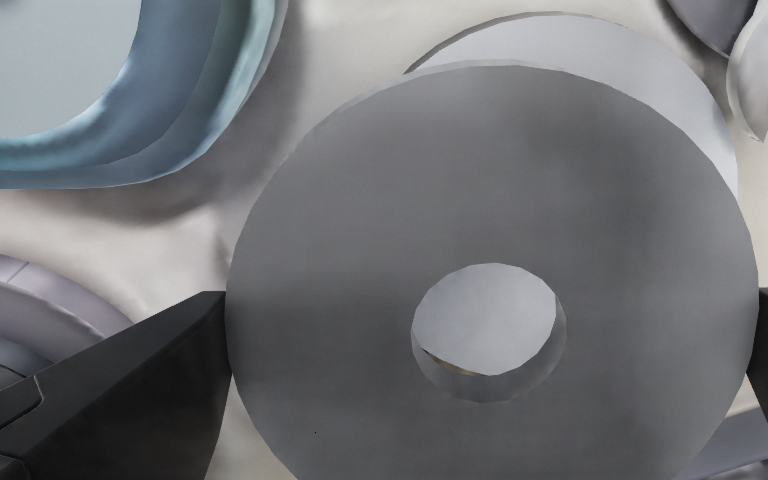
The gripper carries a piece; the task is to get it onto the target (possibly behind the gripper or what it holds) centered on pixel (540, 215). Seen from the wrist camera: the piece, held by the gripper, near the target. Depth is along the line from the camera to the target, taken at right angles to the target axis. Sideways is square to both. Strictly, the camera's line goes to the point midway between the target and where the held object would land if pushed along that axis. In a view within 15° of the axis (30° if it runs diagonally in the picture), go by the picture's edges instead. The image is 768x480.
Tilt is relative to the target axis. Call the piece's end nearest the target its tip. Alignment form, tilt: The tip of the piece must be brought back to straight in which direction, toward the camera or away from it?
The tip must be brought back 3° toward the camera.

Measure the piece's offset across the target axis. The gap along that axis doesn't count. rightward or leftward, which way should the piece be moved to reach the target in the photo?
rightward

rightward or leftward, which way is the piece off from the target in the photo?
leftward

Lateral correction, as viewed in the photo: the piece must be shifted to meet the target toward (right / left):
Right
